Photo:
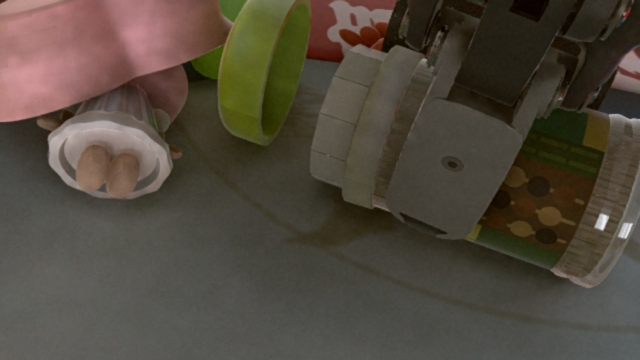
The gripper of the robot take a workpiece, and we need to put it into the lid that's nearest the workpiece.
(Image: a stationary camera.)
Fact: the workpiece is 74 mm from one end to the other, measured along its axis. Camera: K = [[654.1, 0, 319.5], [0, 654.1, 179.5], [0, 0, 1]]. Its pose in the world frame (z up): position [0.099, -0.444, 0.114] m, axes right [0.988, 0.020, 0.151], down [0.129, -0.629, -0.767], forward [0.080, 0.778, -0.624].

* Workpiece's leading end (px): (336, 112)
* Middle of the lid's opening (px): (286, 71)
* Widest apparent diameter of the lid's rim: 140 px
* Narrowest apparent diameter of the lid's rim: 31 px
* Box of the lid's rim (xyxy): [261, 2, 308, 138]
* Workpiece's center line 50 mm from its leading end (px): (521, 174)
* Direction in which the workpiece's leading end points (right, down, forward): [-0.92, -0.33, 0.20]
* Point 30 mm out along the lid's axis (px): (389, 101)
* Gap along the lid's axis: 18 mm
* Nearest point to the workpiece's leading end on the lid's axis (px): (347, 89)
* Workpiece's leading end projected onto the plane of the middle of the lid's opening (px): (274, 94)
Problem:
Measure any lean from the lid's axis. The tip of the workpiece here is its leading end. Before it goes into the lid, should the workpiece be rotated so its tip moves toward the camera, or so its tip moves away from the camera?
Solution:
It should be rotated so its tip moves toward the camera.
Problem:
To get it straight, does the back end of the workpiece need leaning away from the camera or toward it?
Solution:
Away from the camera
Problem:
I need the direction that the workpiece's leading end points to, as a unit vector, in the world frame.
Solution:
[-0.94, 0.35, -0.01]
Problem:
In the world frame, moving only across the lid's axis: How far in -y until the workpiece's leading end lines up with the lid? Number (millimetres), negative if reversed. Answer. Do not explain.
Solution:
-9
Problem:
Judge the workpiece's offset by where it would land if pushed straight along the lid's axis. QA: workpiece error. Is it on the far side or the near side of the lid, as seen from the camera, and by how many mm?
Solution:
Near side, 7 mm
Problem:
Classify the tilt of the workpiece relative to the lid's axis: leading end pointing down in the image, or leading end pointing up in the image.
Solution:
Up
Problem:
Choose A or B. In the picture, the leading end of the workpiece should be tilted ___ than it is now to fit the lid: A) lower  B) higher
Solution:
A
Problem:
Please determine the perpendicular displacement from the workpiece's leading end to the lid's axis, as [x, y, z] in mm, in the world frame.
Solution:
[2.5, 9.1, 2.2]
